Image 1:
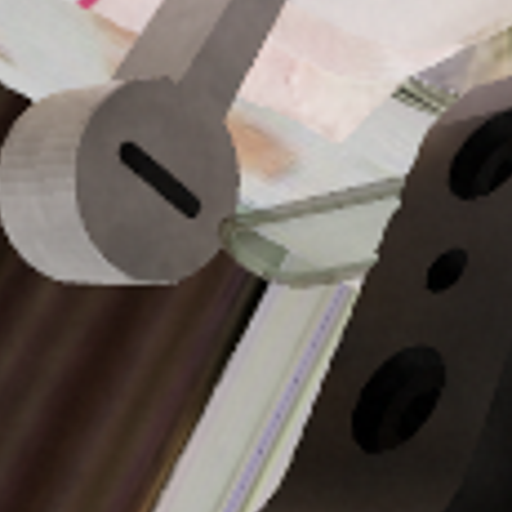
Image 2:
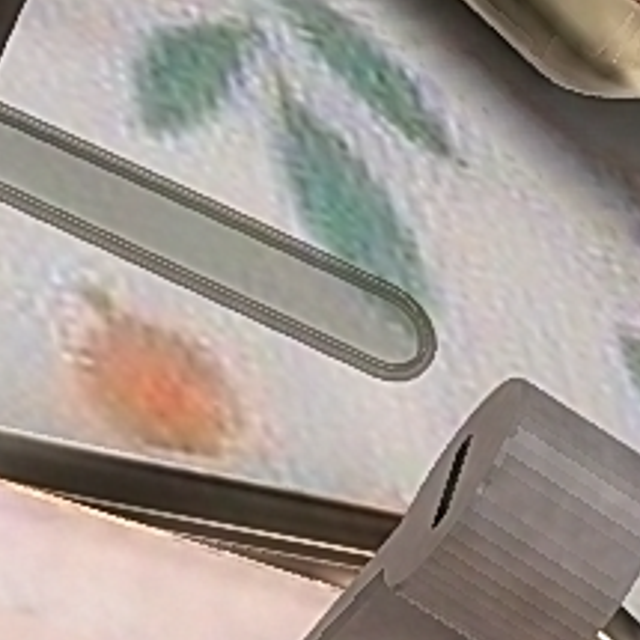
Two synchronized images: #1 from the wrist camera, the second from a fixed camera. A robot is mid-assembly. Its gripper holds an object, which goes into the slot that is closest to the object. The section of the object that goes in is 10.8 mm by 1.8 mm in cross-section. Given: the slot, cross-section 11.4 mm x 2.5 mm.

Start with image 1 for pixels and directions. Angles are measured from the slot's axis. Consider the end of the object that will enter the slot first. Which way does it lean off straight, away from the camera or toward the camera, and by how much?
Away from the camera, 2°

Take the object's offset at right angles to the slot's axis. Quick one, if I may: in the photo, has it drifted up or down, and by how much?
Down, 8 mm

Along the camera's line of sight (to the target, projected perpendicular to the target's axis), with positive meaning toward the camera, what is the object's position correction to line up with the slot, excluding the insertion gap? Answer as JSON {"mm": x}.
{"mm": 5}

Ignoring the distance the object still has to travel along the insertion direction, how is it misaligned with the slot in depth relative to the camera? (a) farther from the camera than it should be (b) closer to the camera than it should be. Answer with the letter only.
a

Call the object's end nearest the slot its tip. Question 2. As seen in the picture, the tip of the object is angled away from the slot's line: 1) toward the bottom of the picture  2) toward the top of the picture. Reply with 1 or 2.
1

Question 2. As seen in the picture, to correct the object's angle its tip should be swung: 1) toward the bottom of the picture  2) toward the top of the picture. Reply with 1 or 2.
2
